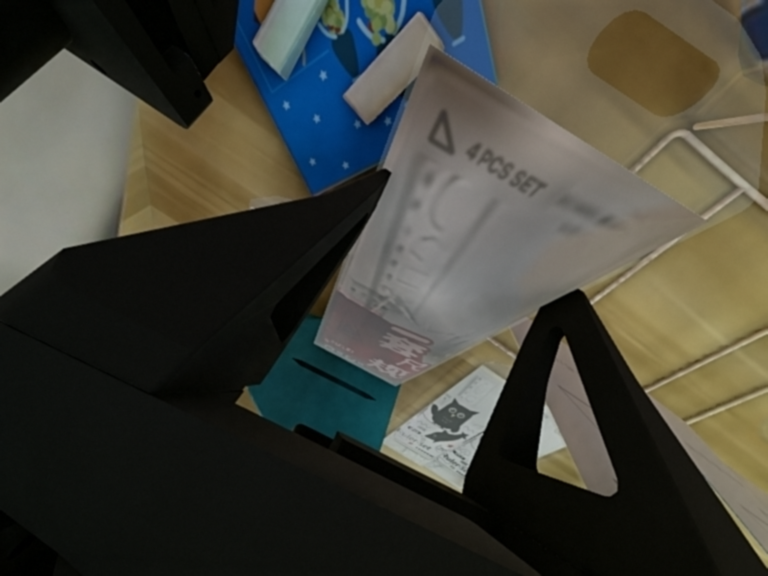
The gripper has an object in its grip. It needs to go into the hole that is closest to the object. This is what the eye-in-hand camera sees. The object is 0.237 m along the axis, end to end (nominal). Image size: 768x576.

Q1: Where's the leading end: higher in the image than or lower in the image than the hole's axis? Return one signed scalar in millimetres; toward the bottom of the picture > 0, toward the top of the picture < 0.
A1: -11.8
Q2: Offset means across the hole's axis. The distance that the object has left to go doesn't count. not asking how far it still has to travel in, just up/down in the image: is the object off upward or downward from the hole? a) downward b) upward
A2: b
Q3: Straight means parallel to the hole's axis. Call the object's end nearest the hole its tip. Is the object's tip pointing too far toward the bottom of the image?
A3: No
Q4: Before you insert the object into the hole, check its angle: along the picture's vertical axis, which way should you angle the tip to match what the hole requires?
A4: Down
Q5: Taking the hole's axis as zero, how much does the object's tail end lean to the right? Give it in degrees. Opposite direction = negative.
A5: -1
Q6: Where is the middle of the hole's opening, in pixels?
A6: (334, 379)
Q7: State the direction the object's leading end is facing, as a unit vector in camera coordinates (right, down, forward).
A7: [-0.33, 0.49, 0.81]
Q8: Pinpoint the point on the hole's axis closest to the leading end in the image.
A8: (336, 376)
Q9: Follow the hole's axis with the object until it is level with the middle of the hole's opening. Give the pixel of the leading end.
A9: (352, 368)
